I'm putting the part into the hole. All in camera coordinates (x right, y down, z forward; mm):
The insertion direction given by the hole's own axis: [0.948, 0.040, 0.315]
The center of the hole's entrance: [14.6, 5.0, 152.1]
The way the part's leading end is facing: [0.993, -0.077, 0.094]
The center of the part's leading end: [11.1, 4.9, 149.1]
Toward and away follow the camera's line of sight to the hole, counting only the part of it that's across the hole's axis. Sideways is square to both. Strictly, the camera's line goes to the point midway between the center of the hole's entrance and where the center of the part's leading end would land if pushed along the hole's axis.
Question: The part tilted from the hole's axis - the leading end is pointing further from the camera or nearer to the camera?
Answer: Nearer

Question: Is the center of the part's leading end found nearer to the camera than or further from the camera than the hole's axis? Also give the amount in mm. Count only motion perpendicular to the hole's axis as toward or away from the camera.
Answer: 2 mm nearer

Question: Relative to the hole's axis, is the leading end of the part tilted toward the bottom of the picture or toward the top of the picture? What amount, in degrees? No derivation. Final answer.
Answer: 6° up
